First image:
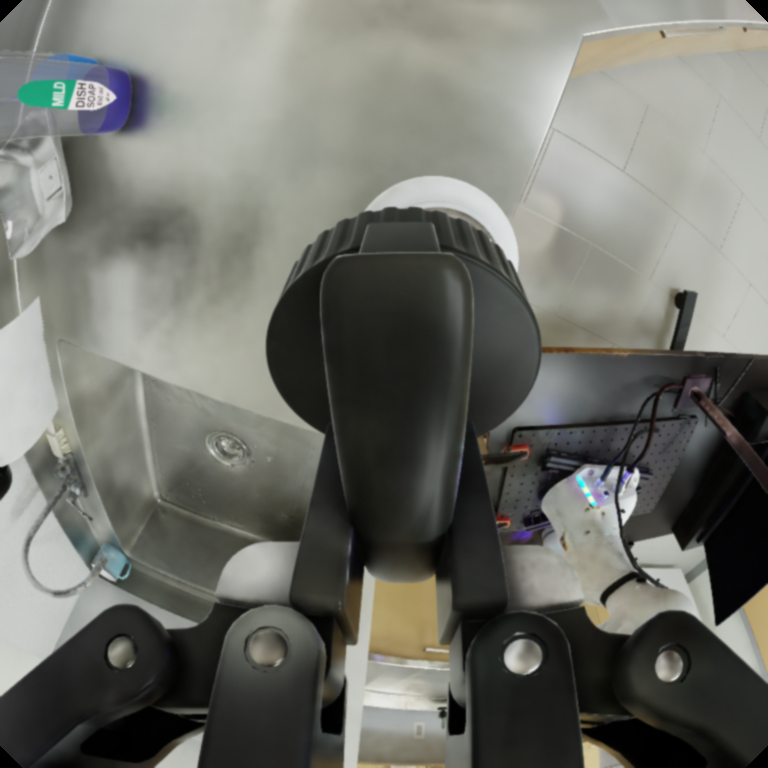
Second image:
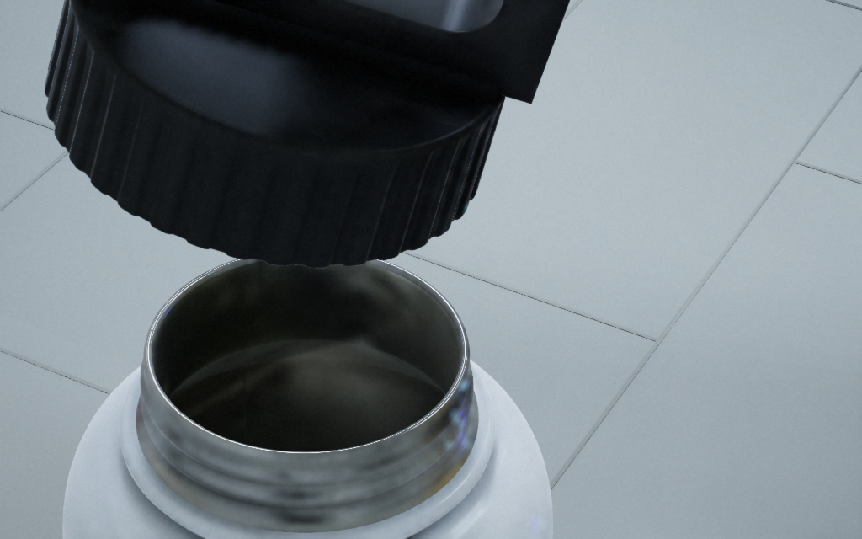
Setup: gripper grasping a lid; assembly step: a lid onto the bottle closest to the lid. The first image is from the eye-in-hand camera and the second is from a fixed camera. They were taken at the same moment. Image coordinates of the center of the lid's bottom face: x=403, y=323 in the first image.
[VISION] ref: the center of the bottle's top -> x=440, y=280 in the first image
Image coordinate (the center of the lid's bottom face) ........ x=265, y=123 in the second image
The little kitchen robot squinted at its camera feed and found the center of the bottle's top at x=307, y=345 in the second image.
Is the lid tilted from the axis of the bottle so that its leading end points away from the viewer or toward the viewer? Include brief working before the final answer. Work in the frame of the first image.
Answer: If it were straight, the lid would be seen about 22° from end-on
It's seen about 35° from end-on
Its tail end leans 35 - 22 = 13° away from the viewer, so its leading end points toward the viewer
=> toward
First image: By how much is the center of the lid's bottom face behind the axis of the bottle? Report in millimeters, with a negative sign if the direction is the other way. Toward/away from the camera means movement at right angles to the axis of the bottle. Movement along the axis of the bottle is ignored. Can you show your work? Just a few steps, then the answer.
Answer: The first image: leading end at x=403, y=323, bottle at x=440, y=280
The second image: leading end at x=265, y=123, bottle at x=307, y=345
Let g be the gap along the axis, d the offset away from the first image's camera, and s the offset to the right in the first image
s ≈ -14.4 mm
In the first image it looks 8.8 mm out along the axis: 0.28 g + 0.95 d + 0.15 s = 8.8
In the second image it looks 34.7 mm out along the axis: 0.77 g - 0.04 d + 0.64 s = 34.7
Solving: g = 56.8 mm, d = -5.2 mm
=> -5.2
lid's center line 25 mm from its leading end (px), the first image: x=402, y=385
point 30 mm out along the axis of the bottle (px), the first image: x=447, y=303
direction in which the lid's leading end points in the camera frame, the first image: [0.05, -0.71, 0.71]
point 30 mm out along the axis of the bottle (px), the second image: x=305, y=208
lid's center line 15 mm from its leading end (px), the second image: x=285, y=45
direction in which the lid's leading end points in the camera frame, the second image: [-0.24, 0.75, 0.62]
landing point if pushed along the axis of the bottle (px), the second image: x=271, y=399
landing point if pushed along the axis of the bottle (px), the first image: x=405, y=272
